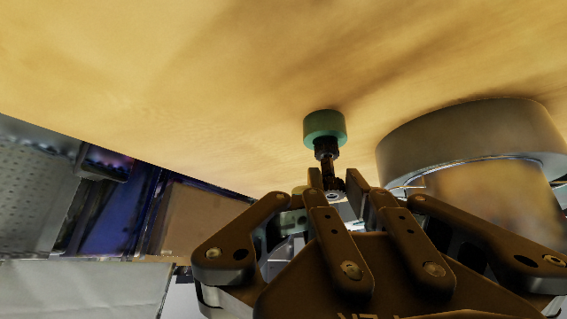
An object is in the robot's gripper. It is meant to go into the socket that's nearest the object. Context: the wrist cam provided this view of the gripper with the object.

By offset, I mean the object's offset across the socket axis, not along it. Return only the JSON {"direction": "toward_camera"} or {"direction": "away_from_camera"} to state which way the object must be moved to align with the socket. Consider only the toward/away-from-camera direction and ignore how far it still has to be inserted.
{"direction": "toward_camera"}
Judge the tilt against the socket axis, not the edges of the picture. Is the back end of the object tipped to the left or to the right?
right
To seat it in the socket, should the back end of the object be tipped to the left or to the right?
left
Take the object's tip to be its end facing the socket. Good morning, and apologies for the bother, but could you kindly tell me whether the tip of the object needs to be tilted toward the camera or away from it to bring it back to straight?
Toward
